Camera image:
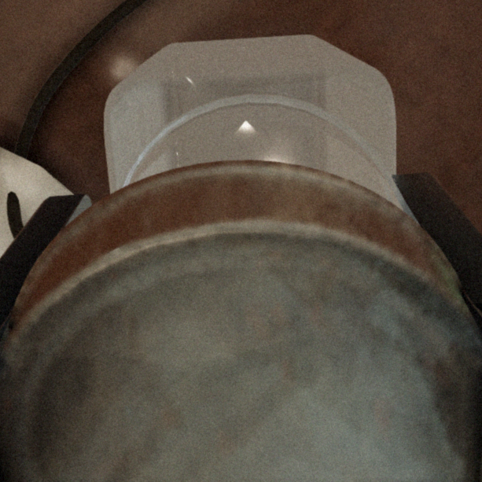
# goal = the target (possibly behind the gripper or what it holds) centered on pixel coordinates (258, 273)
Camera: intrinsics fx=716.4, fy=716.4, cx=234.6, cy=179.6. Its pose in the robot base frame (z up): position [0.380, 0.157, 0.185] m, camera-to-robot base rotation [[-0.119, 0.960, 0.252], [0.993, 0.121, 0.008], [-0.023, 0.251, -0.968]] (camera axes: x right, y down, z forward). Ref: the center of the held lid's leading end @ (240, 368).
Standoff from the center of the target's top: 14.8 mm
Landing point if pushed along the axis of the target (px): (242, 304)
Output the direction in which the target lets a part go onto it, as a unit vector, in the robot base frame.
[0.00, 0.00, -1.00]
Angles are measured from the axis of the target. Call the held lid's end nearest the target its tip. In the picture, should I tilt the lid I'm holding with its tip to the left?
No
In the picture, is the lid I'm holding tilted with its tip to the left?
Yes
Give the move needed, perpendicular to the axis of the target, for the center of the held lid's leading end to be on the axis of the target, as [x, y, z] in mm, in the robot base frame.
[-4.2, 1.3, 0.0]
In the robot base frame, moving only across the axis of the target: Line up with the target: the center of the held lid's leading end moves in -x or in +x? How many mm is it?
-x, 4.2 mm
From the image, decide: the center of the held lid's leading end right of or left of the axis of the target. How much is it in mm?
Left, 1.8 mm
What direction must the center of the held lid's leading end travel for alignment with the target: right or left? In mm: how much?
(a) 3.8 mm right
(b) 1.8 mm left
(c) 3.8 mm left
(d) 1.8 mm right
d
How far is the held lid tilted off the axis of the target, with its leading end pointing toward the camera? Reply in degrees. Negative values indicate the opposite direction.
11
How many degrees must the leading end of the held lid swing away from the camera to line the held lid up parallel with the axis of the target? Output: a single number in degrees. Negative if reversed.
11
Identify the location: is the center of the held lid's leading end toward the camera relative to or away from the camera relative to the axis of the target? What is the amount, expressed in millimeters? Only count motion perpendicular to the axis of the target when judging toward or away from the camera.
Away, 4.0 mm
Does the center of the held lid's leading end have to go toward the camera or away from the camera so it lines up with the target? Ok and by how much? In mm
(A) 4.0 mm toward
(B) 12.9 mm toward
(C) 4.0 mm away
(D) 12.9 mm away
A
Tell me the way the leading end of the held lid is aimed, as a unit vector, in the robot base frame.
[-0.19, -0.06, -0.98]
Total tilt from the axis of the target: 11°
